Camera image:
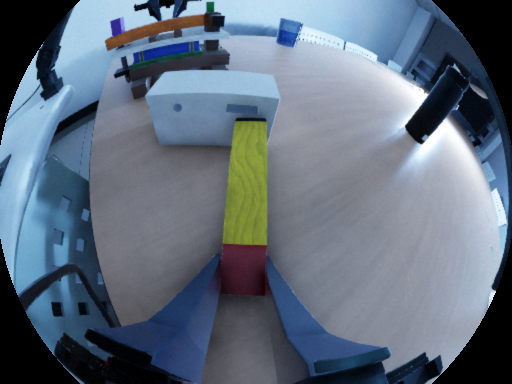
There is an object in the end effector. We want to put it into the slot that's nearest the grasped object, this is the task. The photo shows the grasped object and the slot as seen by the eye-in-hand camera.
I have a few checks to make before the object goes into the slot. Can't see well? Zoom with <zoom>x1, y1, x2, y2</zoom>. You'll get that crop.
<zoom>180, 80, 340, 240</zoom>
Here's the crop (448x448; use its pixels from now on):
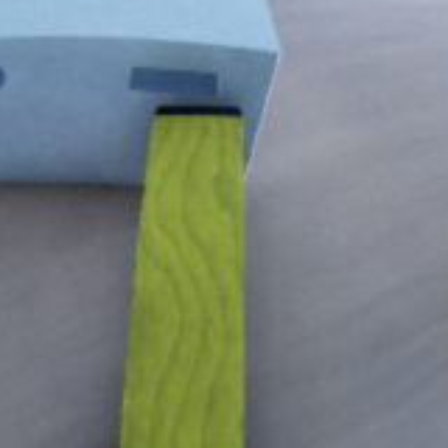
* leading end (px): (198, 106)
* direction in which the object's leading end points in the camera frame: [0.03, -0.95, 0.33]
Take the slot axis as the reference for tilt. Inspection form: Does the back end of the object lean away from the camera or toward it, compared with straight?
The back end leans 11° away from the camera.
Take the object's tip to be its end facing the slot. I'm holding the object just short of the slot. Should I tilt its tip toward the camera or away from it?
Away from the camera.
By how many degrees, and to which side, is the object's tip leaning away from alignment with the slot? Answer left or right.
4 degrees, right
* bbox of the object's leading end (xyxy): [158, 104, 239, 109]
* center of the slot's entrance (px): (175, 81)
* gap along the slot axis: 5.0 mm
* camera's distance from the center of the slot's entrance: 15.4 cm
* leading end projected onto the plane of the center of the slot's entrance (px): (198, 97)
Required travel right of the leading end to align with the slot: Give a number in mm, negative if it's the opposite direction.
-6.9
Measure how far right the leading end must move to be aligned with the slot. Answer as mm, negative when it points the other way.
-6.9
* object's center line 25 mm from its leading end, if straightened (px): (201, 162)
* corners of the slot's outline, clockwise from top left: (129, 66), (223, 74), (219, 97), (128, 90)
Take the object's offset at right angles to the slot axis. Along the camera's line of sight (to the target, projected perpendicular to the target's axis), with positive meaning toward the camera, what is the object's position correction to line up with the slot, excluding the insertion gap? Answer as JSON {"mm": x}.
{"mm": 6.0}
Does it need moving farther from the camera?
No.
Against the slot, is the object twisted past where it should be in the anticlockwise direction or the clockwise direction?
anticlockwise
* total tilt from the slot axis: 12 deg
